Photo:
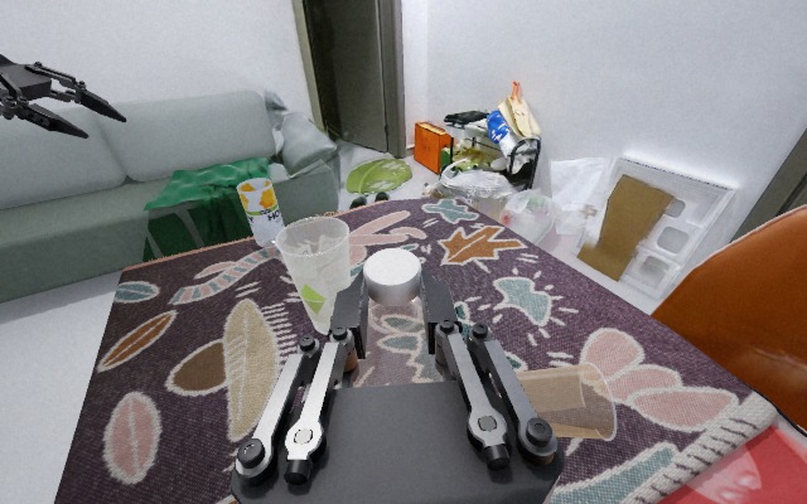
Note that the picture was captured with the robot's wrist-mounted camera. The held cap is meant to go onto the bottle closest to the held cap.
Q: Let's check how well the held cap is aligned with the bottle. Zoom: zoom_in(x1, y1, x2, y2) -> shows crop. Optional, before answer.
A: zoom_in(340, 230, 470, 360)
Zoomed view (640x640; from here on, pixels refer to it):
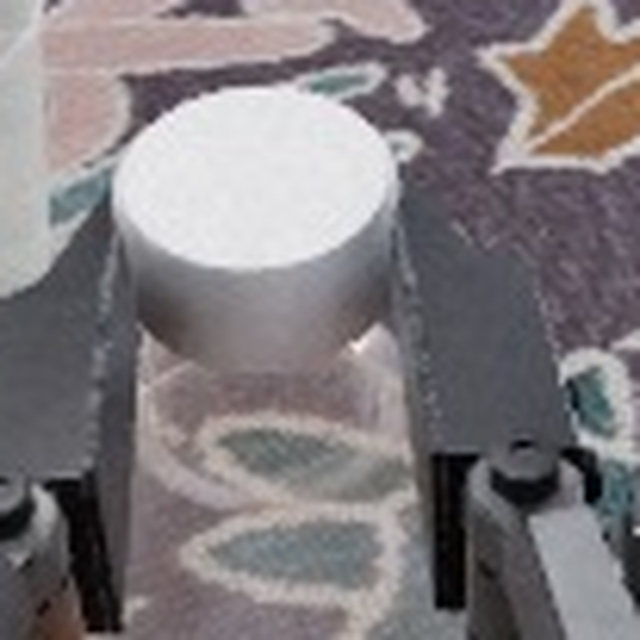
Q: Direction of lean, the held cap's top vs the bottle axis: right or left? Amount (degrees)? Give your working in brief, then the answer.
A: Lower end at (262, 267)
10 mm back along its center line: (257, 207)
If it were straight, that would be at (257, 202)
The difference has a component of 0.7 px left
At about 8.72 px/mm, that's 0.7 / 8.72 = 0.1 mm
Its top leans asin(0.1 / 10) = 1° that way, so its lower end points right
=> Left, 1 degree
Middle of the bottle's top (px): (267, 382)
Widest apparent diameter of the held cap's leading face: 273 px
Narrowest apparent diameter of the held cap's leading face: 197 px
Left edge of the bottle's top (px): (119, 394)
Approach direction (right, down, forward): [0.03, 0.81, 0.59]
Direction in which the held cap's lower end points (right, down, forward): [0.04, 0.76, 0.65]
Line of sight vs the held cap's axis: 44 degrees
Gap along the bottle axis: 19.5 mm
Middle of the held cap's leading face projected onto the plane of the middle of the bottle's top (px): (270, 384)
